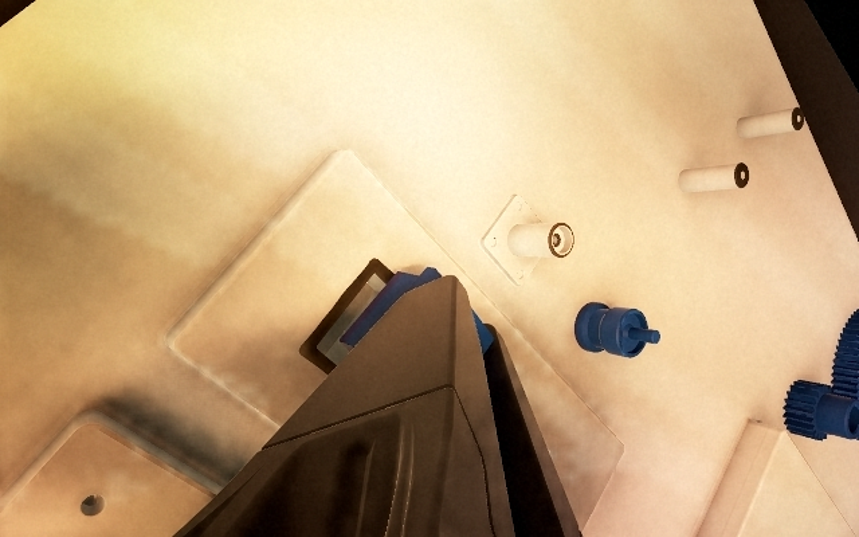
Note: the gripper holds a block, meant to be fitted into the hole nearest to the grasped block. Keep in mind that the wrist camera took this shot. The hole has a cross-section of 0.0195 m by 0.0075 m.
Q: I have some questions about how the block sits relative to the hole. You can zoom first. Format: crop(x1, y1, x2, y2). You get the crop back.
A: crop(270, 210, 490, 430)
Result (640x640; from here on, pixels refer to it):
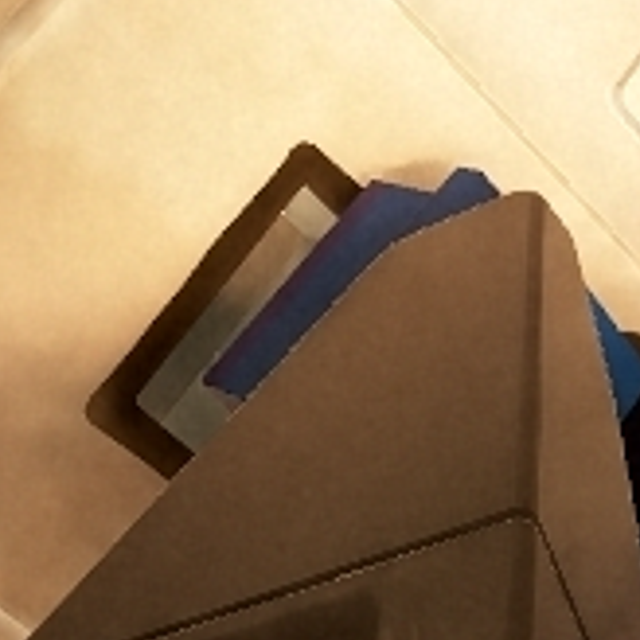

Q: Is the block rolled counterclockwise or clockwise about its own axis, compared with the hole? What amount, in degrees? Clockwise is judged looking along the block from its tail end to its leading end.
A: 3° clockwise

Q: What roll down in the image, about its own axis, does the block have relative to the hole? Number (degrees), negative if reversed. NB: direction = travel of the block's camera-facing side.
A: -3

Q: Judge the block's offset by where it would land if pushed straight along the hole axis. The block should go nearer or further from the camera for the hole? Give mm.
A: Nearer, 1.8 mm.

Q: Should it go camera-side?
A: Yes.

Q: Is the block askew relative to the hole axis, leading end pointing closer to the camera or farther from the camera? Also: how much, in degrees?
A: 7° closer

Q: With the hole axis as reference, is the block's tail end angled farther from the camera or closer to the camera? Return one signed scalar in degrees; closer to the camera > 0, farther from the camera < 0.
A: -7

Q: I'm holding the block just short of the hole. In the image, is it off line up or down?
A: up

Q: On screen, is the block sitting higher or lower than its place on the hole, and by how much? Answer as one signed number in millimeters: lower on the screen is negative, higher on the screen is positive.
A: +1.9 mm
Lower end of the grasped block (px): (317, 308)
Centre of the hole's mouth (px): (258, 321)
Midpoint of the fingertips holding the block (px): (508, 295)
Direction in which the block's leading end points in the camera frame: [-0.62, -0.12, 0.78]
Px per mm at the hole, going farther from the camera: 12.9
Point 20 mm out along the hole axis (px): (403, 360)
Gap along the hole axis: 4.6 mm
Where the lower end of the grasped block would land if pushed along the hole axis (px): (287, 301)
